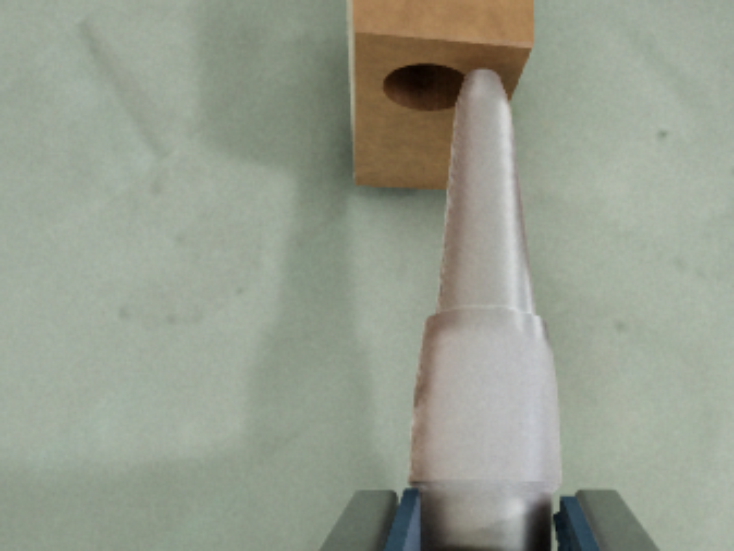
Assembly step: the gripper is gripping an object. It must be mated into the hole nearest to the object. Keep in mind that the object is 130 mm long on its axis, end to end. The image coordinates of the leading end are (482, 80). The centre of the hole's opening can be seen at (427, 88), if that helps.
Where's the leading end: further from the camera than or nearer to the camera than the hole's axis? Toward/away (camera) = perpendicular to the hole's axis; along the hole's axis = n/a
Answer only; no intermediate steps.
nearer

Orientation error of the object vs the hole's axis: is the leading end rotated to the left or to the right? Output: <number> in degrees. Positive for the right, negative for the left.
+2

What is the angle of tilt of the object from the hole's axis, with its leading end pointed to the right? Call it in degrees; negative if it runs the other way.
+2

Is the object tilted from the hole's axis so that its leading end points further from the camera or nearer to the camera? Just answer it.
further

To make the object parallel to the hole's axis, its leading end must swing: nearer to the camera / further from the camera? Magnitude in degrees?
6 degrees nearer
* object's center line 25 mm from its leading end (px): (483, 253)
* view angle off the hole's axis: 62 degrees
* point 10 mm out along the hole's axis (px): (430, 158)
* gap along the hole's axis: 1.5 mm
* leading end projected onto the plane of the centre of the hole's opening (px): (482, 69)
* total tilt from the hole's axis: 6 degrees
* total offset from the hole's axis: 9.4 mm
